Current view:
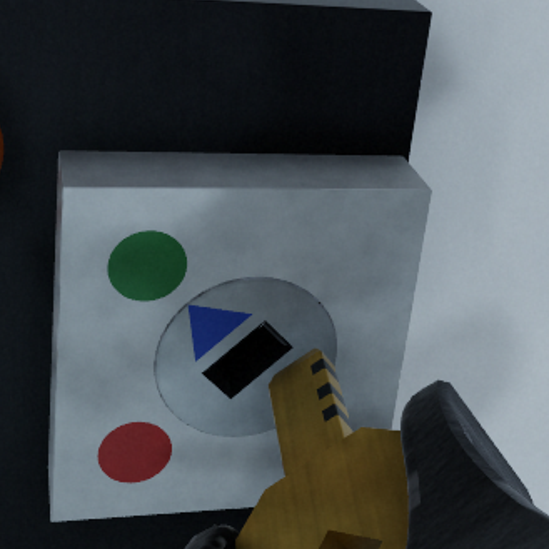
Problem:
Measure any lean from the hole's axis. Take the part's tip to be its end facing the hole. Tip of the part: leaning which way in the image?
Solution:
Right
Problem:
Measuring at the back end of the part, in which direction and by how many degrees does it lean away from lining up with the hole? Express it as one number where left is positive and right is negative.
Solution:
+6°
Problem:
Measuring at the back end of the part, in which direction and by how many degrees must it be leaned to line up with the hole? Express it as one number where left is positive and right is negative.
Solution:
-6°
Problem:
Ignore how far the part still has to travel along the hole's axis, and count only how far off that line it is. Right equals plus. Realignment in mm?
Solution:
-7.1 mm
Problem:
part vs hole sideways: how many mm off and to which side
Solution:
7.1 mm, right
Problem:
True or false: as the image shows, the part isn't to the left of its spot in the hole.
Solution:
True
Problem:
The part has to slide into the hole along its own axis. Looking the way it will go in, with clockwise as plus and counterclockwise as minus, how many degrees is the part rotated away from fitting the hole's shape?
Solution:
+3°
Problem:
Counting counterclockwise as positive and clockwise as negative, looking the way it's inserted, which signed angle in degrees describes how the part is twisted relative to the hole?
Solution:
-3°
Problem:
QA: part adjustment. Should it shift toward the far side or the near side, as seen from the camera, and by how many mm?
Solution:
Far side, 0.9 mm
